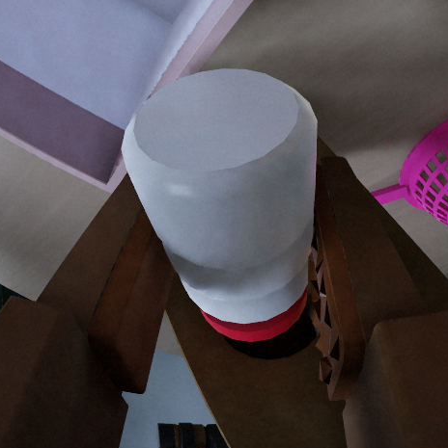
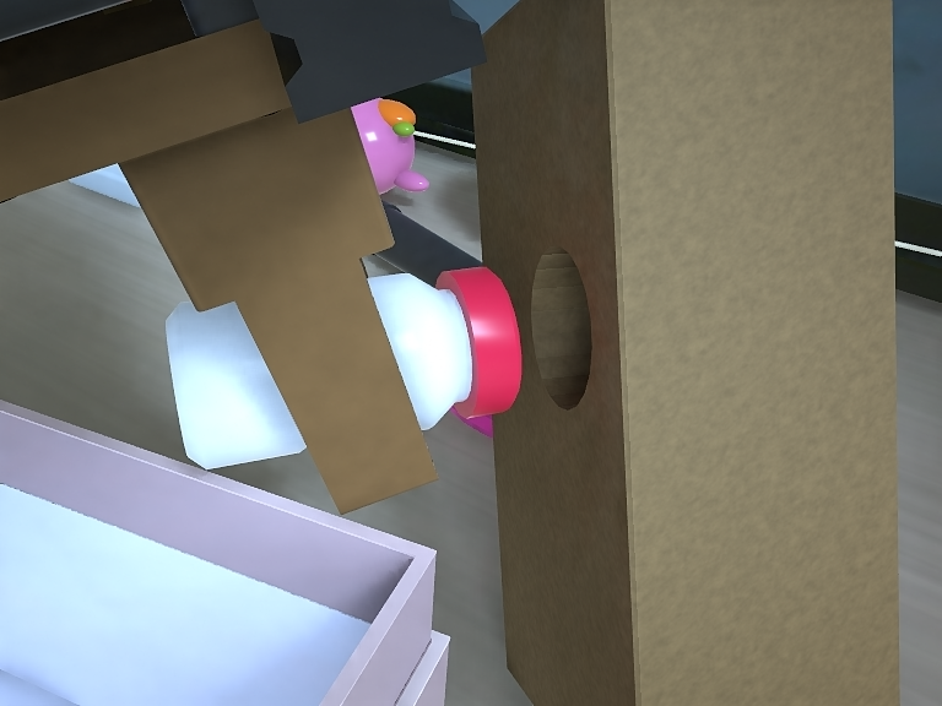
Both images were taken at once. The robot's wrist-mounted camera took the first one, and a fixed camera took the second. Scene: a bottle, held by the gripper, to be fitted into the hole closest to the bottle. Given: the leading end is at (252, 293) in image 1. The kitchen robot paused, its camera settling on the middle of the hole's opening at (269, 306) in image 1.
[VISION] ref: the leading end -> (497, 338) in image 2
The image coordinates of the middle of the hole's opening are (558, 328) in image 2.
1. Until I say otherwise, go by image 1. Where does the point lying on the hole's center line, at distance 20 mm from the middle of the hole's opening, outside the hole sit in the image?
(268, 267)
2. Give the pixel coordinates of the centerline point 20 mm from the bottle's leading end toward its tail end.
(240, 238)
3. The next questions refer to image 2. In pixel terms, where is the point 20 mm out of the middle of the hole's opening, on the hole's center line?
(428, 339)
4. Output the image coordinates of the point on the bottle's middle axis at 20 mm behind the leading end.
(359, 359)
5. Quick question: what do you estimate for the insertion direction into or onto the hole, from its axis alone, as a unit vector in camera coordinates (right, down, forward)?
[0.96, -0.09, 0.26]
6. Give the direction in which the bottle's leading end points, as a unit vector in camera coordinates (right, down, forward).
[0.95, -0.15, 0.28]
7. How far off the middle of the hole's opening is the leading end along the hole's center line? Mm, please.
11 mm
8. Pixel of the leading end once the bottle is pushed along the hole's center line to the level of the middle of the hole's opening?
(567, 332)
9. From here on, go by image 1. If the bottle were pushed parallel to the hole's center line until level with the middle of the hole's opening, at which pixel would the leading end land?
(255, 311)
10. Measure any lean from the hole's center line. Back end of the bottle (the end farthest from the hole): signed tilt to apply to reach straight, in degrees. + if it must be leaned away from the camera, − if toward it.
-2.7°
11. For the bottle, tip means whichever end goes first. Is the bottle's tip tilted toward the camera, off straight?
Yes.
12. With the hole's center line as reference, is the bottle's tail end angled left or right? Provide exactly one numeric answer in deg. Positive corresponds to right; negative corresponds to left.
-2.7
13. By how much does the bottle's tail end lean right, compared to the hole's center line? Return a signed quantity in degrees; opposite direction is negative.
-2.7
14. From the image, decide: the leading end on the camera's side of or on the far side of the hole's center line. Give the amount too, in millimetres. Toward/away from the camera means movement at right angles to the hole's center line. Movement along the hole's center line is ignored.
1 mm to the camera's side
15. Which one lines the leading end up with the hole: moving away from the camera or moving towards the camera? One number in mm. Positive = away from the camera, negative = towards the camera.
1
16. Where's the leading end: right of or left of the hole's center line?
Left
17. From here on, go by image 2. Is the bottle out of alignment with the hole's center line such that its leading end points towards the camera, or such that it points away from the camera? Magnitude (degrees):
1.1° away
